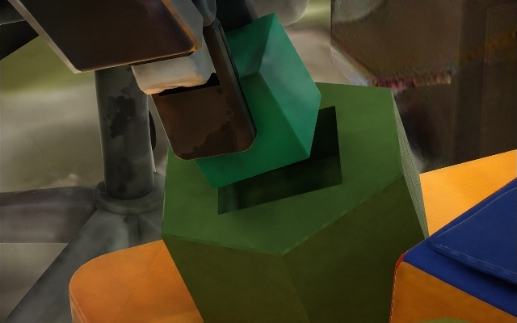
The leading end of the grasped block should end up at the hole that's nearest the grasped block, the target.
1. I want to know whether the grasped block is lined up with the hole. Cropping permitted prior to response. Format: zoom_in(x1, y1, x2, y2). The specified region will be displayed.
zoom_in(160, 40, 390, 270)
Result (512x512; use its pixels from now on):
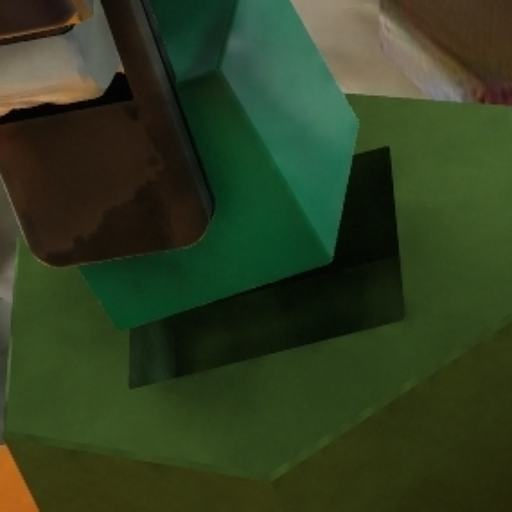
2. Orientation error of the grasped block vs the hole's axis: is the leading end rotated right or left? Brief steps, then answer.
Leading end at [241, 226]
10 mm back along its center line: [203, 164]
If it were straight, that would be at [216, 164]
The difference has a component of 11.4 px left
At about 8.29 px/mm, that's 11.4 / 8.29 = 1.4 mm
Its back end leans asin(1.4 / 10) = 8° that way, so its leading end points right
So: right
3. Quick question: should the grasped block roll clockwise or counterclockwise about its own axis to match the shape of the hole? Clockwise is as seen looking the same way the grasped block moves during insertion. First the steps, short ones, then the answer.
Across its leading end, its midline runs from [138, 261] to [348, 191]
Matched to the hole, that would run from [136, 270] to [348, 181]
So it's rolled about 8° clockwise
So: counterclockwise
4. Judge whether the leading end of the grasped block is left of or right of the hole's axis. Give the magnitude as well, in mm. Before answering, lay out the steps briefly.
Leading end at [241, 226], hole at [262, 264]
Gap along the axis ≈ 6.4 mm
Pushed straight in, it lands at [257, 265]
Its miss has a component of 5.5 px left
Scale that way ≈ 8.08 px/mm
Offset = 5.5 / 8.08 = 0.7 mm
So: left, 0.7 mm
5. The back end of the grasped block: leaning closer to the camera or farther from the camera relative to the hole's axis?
farther
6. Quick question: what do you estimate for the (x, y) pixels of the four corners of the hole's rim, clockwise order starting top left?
[132, 213], [389, 145], [405, 319], [128, 390]
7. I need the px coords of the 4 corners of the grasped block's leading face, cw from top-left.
[157, 193], [361, 122], [333, 264], [117, 334]
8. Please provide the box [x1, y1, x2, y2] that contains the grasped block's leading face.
[117, 122, 361, 334]
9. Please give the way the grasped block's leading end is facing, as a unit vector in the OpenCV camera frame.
[0.46, 0.74, 0.48]
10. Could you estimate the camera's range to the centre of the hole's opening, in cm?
36.5 cm
